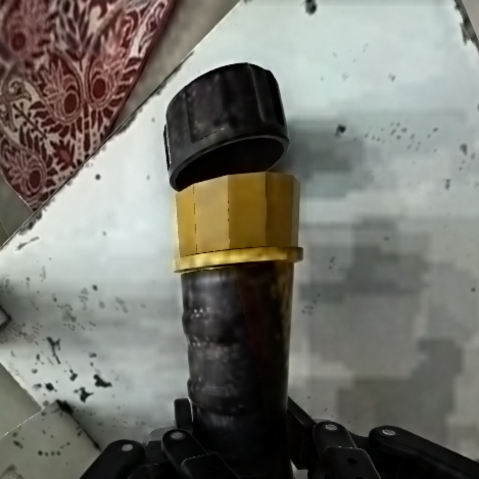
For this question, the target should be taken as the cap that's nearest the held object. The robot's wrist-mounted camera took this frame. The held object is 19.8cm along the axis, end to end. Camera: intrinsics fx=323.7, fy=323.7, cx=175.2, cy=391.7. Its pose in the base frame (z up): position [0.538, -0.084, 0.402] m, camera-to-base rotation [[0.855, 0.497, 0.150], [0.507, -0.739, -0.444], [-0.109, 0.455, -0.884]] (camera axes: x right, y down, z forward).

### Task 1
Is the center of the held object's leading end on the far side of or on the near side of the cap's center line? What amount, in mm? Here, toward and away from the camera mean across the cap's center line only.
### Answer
near side, 26 mm

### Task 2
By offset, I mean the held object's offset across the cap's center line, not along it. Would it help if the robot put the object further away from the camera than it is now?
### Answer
Yes

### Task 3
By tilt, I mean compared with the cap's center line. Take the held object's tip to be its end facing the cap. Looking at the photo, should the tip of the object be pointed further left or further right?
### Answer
It should be pointed further left.

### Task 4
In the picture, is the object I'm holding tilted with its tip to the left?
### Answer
No

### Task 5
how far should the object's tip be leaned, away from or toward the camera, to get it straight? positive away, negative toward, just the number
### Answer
+2°

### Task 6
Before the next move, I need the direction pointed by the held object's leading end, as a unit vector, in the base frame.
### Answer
[-0.58, 0.80, -0.16]

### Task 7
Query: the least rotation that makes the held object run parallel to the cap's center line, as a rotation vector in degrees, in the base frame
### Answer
[-3, -1, 9]

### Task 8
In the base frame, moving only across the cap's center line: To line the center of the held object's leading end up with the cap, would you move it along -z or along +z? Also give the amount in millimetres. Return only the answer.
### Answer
-z, 25 mm
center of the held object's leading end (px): [234, 193]
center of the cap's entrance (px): [227, 169]
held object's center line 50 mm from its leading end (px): [237, 327]
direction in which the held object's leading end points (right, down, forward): [-0.08, -0.95, -0.30]

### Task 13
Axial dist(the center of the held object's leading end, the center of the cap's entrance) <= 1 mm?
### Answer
no
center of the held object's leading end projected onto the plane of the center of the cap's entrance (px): [226, 141]
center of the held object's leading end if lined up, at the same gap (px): [234, 211]
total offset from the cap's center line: 26 mm
